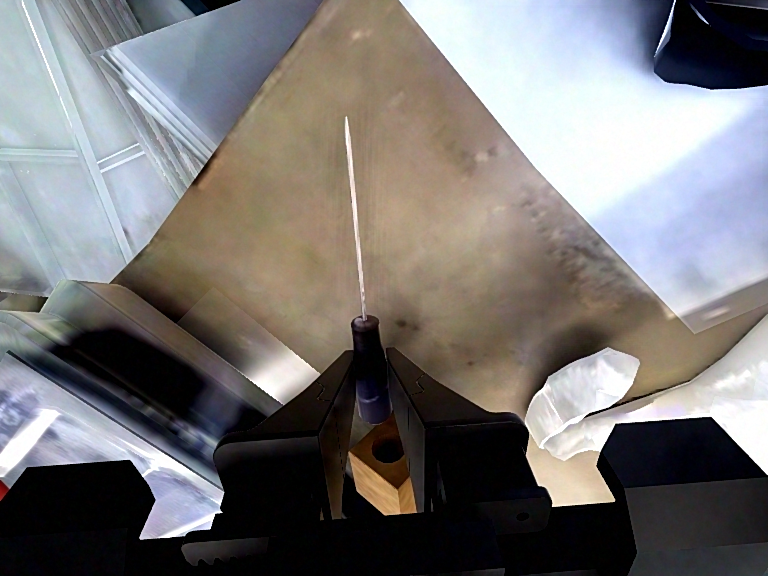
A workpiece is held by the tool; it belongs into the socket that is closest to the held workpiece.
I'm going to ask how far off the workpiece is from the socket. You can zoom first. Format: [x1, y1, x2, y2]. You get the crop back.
[290, 330, 460, 500]
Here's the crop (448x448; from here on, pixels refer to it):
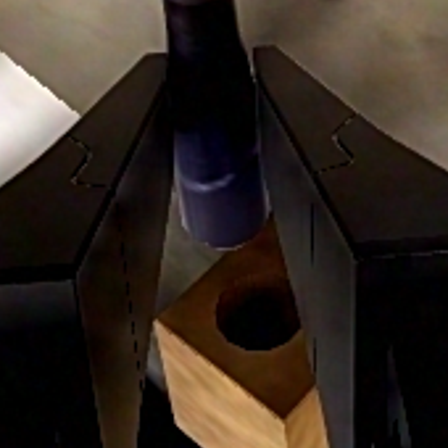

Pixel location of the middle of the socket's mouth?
(260, 310)

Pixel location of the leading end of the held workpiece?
(227, 229)

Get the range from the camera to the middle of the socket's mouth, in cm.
22.7 cm

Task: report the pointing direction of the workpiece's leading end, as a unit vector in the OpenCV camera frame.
[0.07, 0.85, 0.52]

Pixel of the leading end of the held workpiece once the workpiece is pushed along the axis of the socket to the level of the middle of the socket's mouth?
(236, 291)

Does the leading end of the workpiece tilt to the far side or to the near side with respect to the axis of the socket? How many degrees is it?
near side, 2 deg

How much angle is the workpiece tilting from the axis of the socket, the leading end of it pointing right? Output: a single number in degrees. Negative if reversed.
-1

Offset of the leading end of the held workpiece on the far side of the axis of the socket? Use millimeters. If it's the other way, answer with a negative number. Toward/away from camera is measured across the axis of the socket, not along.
4.9

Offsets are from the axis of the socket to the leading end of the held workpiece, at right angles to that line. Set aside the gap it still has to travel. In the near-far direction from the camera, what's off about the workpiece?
It's too far from the camera.
